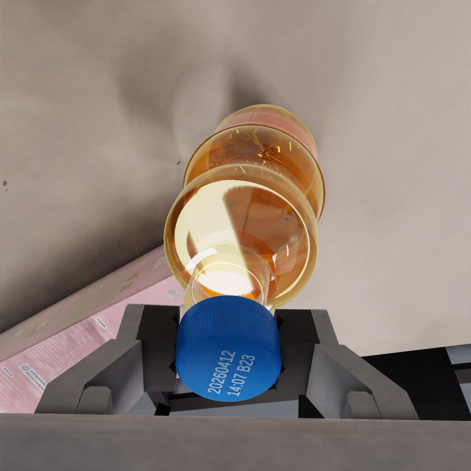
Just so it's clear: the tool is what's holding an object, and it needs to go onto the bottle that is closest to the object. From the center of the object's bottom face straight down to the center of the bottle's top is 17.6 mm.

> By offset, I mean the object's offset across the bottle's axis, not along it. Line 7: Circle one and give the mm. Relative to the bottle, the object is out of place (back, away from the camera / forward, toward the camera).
Forward, toward the camera, 0.7 mm

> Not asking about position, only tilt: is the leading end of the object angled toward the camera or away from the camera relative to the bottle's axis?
Toward

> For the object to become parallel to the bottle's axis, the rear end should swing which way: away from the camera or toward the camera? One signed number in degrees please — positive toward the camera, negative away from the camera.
+4

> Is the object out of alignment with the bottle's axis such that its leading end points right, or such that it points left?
Left

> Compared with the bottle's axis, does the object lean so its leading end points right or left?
Left
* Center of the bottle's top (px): [227, 294]
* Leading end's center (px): [228, 331]
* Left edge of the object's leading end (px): [179, 325]
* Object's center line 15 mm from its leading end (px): [228, 374]
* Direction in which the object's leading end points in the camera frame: [-0.01, -0.56, 0.83]
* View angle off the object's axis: 46 degrees
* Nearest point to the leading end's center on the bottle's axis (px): [217, 330]
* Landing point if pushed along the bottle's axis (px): [236, 294]
